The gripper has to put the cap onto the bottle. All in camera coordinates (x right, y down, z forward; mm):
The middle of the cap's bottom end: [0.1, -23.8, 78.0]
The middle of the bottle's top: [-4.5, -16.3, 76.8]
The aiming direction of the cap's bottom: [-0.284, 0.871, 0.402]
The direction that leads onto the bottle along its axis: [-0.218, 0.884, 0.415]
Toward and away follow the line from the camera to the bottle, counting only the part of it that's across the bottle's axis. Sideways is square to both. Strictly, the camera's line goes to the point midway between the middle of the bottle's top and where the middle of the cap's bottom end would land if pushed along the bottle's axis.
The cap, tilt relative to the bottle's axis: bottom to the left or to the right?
Left

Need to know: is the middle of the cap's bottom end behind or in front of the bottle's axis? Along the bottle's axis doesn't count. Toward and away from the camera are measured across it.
Behind

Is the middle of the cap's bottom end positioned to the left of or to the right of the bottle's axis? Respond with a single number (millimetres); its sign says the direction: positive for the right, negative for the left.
3.1
